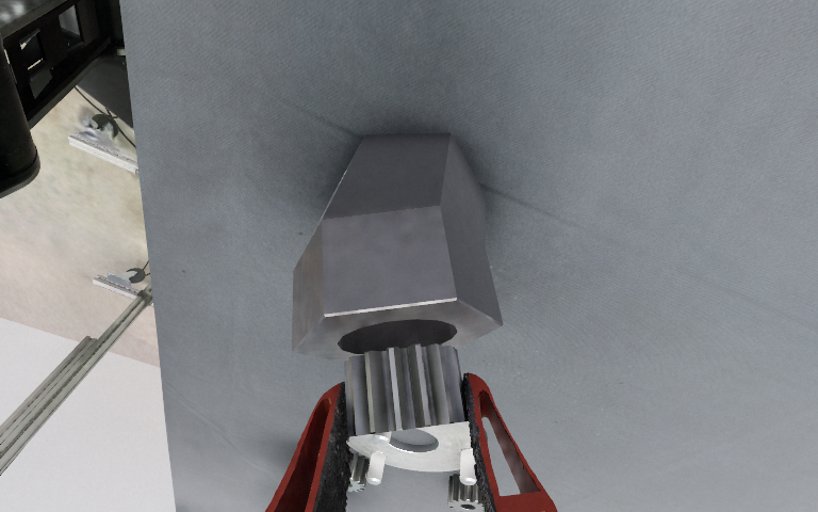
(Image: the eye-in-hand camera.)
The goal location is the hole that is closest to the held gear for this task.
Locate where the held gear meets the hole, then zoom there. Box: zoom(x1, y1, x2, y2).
zoom(310, 300, 500, 490)
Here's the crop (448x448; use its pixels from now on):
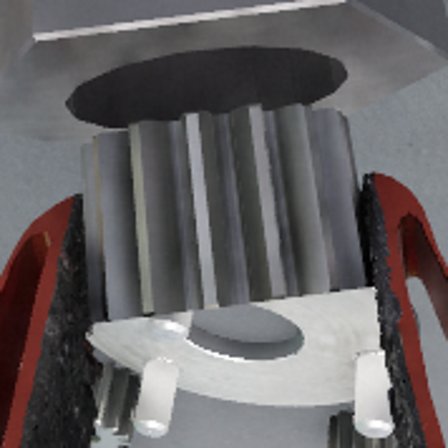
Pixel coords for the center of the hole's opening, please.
(208, 93)
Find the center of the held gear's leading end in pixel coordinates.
(214, 133)
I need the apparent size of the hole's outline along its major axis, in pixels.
280 px
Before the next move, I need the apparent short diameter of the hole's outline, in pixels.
78 px
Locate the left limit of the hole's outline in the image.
(67, 110)
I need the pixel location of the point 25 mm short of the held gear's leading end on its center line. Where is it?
(233, 302)
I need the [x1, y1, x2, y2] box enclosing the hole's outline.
[67, 46, 346, 131]
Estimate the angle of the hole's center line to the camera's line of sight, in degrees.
74°
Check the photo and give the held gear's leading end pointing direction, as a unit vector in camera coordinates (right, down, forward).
[-0.12, -0.91, 0.39]
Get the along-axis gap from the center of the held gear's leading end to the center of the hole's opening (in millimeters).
4.5 mm
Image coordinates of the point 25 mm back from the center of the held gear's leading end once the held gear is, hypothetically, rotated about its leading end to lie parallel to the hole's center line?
(233, 302)
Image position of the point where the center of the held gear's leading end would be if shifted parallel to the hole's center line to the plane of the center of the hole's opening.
(211, 105)
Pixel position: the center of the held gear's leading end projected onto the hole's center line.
(211, 122)
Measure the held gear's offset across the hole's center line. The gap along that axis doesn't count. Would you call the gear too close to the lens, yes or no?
No
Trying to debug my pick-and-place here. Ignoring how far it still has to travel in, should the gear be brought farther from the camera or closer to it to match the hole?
Closer
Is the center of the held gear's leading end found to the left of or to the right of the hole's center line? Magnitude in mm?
right, 0.3 mm
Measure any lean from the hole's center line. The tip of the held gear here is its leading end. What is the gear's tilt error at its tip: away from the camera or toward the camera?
The tip is off by 4° toward the camera.
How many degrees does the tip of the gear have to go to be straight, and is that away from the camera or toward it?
4°, away from the camera
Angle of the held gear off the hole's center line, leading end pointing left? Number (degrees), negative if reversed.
0
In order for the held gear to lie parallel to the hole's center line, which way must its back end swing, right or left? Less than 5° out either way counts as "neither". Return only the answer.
neither
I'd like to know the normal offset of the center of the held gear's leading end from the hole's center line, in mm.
6.8 mm
